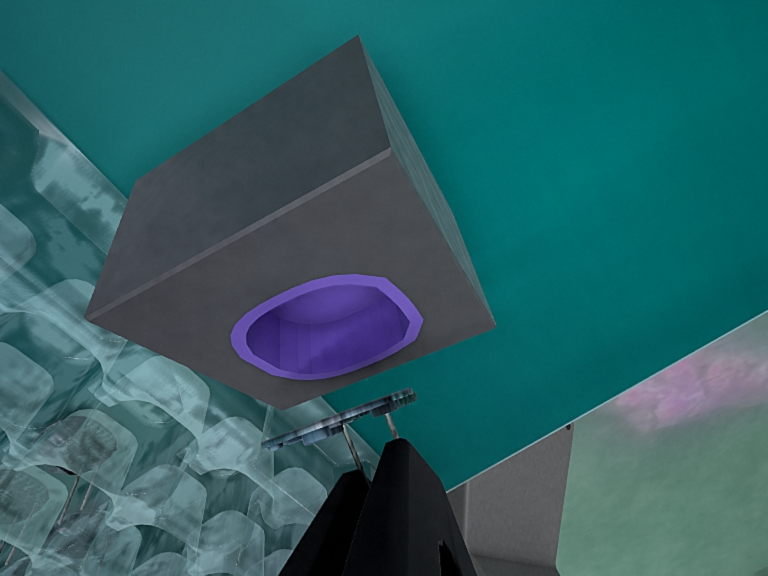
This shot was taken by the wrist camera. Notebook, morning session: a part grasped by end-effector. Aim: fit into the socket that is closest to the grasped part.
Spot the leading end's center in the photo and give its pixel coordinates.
(338, 413)

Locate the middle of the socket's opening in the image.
(329, 334)

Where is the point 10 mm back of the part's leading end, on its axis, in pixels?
(359, 478)

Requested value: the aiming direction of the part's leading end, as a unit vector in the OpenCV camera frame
[-0.34, -0.91, 0.25]

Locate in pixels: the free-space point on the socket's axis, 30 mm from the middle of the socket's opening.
(344, 517)

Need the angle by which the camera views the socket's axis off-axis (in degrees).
56

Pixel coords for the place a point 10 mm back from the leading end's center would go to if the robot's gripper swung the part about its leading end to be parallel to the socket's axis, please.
(344, 480)

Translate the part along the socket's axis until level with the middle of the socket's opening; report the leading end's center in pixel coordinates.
(332, 333)

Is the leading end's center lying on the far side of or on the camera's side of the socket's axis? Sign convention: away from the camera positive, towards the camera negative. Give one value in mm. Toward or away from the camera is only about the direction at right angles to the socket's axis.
0

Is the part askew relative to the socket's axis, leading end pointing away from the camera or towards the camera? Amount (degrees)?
23° towards

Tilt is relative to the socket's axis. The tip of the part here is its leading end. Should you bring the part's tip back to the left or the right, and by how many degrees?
The right, 13°
